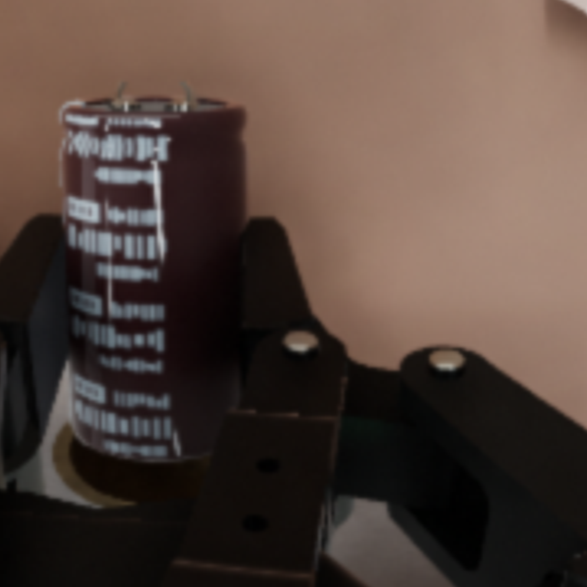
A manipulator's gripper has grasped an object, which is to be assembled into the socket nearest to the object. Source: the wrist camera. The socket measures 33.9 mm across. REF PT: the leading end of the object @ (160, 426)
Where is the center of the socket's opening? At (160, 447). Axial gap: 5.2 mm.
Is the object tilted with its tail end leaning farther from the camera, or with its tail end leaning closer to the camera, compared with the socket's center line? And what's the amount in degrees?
Farther, 12°

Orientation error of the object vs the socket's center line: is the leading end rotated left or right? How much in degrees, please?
Left, 1°
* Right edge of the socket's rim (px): (252, 442)
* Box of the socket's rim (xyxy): [69, 398, 252, 504]
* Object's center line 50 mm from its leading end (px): (155, 164)
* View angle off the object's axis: 65°
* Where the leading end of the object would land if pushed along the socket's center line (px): (161, 447)
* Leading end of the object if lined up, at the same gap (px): (159, 426)
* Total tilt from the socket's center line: 12°
